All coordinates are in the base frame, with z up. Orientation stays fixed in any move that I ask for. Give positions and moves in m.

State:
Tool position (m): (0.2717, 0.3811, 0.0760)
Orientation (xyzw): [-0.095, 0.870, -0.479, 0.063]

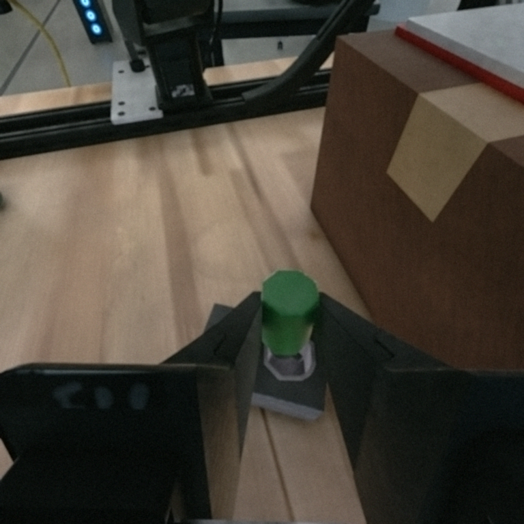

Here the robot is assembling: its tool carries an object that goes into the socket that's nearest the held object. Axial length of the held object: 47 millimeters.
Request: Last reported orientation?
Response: [-0.095, 0.870, -0.479, 0.063]
